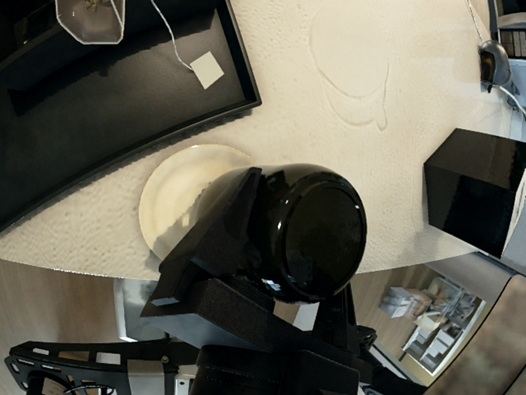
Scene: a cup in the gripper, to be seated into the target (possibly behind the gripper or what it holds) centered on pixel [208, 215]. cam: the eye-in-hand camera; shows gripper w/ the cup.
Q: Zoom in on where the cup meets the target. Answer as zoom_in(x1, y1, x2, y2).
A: zoom_in(50, 80, 350, 380)
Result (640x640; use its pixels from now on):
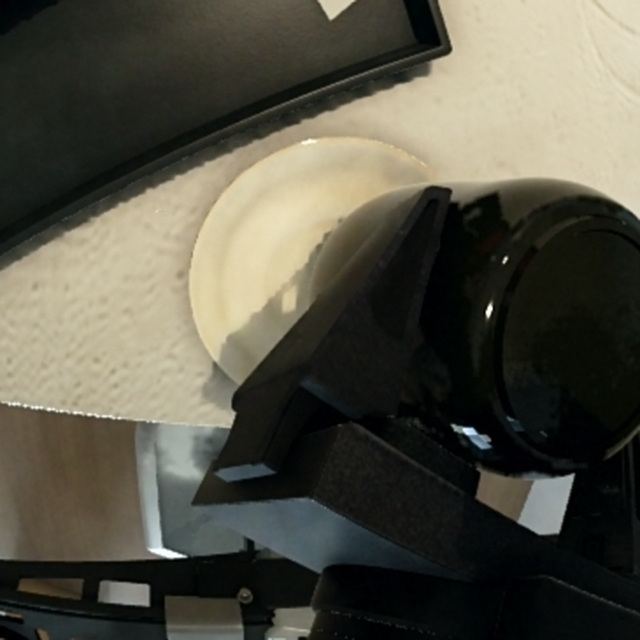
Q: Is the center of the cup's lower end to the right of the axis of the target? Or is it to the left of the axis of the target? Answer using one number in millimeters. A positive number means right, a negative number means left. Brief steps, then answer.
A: Leading end at (421, 306), target at (338, 288)
Gap along the axis ≈ 17.9 mm
Pushed straight in, it lands at (406, 289)
Its miss has a component of 67.9 px right
Scale that way ≈ 2.47 px/mm
Offset = 67.9 / 2.47 = 27.5 mm
Answer: 27.5
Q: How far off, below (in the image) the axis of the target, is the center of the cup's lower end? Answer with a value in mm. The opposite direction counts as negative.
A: 4.8
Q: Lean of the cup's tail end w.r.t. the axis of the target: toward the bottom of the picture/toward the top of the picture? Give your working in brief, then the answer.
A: Leading end at (421, 306)
50 mm back along its center line: (497, 321)
If it were straight, that would be at (479, 371)
The difference has a component of 42.2 px toward the top of the picture
At about 2.96 px/mm, that's 42.2 / 2.96 = 14.3 mm
Its tail end leans asin(14.3 / 50) = 17° that way, so its leading end points toward the bottom of the picture
Answer: Up
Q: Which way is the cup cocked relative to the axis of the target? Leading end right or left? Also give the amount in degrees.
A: Left, 8 degrees
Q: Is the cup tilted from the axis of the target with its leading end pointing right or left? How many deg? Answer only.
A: Left, 8 degrees
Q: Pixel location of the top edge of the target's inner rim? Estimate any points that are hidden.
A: (329, 147)
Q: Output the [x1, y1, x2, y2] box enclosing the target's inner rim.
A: [198, 147, 465, 406]
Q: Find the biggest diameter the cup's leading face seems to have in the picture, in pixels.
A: 233 px
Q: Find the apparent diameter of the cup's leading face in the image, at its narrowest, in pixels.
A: 209 px
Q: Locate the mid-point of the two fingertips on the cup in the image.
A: (535, 299)
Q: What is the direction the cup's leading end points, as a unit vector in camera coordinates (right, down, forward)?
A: [-0.50, 0.00, 0.87]
